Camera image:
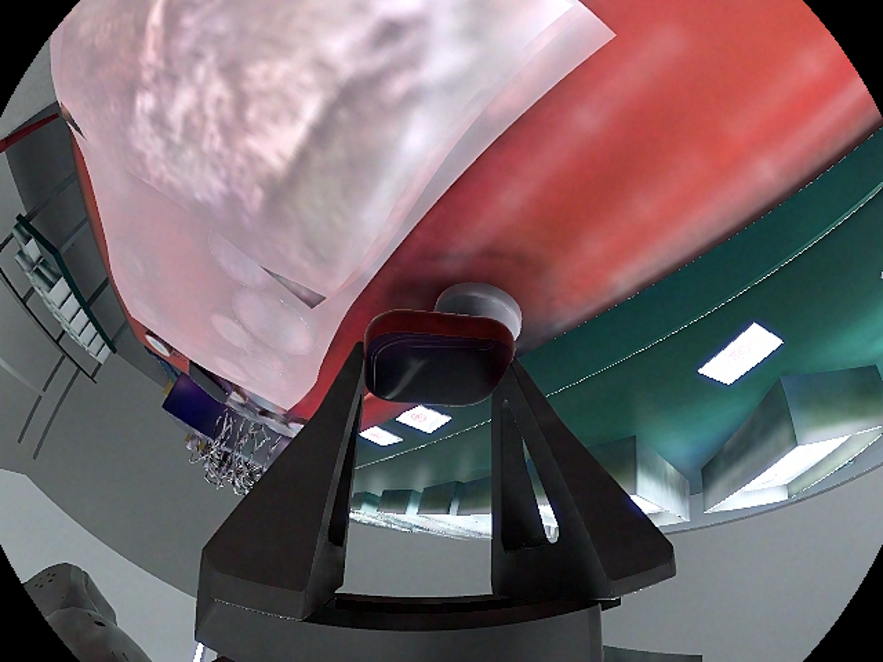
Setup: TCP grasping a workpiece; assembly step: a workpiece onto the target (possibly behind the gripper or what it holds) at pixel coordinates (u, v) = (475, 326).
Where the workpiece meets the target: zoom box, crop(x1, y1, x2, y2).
crop(300, 210, 560, 470)
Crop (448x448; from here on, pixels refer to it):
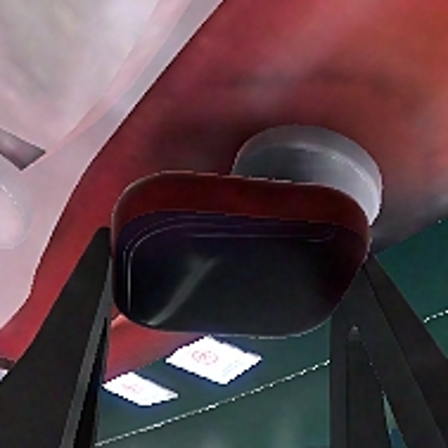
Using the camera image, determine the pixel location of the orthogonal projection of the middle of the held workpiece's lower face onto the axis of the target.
[292, 247]
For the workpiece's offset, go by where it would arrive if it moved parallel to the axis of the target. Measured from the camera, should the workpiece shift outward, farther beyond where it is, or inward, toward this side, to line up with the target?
Inward
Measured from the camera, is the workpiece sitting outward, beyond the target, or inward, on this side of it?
Outward
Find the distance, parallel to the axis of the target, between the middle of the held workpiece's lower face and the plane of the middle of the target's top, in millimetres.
11.5 mm
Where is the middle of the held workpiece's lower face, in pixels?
[232, 237]
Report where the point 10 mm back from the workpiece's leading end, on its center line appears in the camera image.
[234, 283]
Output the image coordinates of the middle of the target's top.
[303, 200]
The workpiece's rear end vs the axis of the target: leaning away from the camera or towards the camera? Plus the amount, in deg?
3 degrees towards
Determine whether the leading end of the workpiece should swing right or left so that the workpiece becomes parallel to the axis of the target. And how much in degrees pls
15 degrees right
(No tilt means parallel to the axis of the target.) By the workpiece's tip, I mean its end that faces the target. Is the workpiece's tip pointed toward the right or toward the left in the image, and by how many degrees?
Toward the left, 15°
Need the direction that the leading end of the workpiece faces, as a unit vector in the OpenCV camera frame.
[-0.04, -0.77, 0.64]
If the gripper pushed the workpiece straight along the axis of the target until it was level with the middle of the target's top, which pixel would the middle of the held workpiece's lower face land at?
[246, 191]
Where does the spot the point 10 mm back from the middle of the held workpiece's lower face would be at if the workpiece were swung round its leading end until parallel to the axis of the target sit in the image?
[219, 282]
